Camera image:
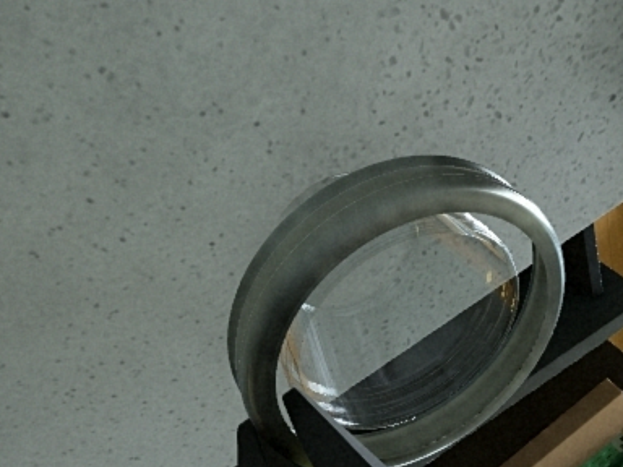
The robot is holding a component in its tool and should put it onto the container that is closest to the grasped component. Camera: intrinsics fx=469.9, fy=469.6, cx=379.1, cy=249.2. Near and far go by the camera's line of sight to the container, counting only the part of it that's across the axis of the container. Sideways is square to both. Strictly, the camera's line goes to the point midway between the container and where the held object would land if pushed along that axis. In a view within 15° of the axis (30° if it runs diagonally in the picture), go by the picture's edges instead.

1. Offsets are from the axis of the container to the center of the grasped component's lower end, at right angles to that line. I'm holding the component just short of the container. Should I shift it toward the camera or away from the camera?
I should shift it away from the camera.
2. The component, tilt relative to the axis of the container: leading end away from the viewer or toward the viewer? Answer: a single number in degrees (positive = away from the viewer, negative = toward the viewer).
2
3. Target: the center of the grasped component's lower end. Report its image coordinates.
[399, 315]
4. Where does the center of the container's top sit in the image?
[415, 339]
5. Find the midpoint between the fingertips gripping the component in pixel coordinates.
[271, 411]
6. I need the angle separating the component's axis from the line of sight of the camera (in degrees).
45 degrees
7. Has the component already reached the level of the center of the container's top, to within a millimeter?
no
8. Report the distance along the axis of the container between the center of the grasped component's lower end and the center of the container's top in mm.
10.8 mm
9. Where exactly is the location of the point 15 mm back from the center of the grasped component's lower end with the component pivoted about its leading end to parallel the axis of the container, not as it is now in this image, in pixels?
[426, 352]
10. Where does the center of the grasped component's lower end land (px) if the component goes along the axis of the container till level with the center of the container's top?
[383, 292]
